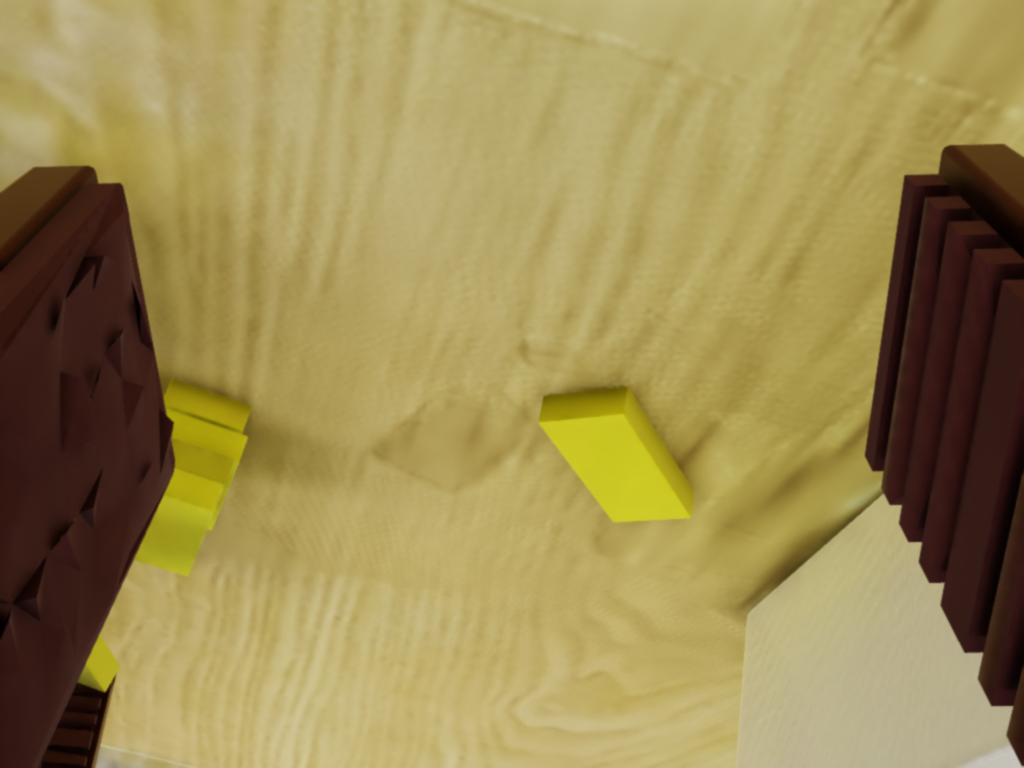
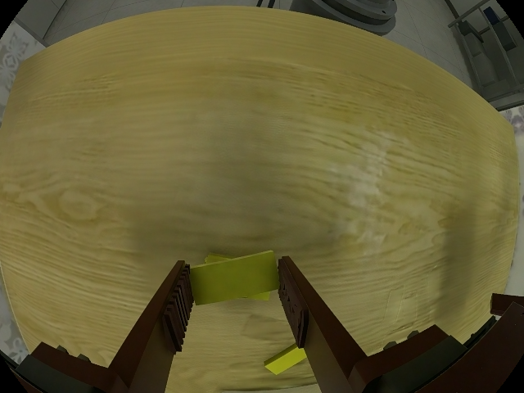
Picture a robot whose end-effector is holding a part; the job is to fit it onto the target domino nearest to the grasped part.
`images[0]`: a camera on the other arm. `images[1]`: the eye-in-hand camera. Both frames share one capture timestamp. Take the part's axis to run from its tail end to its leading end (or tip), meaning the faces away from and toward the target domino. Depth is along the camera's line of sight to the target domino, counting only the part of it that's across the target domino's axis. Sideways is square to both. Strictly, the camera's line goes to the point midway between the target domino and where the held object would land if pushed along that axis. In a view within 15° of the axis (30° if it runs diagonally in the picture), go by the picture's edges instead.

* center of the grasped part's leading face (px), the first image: [57, 613]
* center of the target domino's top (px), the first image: [159, 533]
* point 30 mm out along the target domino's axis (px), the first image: [114, 650]
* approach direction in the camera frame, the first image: [0.18, -0.82, 0.55]
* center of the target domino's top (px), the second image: [237, 284]
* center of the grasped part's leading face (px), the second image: [234, 277]
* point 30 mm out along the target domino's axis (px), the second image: [237, 306]
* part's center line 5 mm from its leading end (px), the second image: [233, 279]
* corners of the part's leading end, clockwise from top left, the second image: [189, 266], [271, 249], [279, 284], [198, 301]
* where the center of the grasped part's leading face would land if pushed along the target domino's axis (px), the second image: [234, 262]
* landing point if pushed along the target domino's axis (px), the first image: [97, 520]

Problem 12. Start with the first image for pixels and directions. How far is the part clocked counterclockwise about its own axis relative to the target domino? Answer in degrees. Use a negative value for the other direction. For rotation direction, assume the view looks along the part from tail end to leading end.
21

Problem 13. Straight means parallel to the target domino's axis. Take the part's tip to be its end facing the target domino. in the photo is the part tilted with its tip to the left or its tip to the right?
right

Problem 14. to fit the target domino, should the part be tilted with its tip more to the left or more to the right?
left

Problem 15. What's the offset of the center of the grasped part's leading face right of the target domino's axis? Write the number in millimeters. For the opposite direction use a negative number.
-15

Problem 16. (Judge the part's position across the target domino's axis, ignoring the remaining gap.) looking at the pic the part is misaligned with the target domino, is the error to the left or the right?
to the left

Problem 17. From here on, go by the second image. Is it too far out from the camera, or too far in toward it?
Too far in toward the camera, 15 mm.
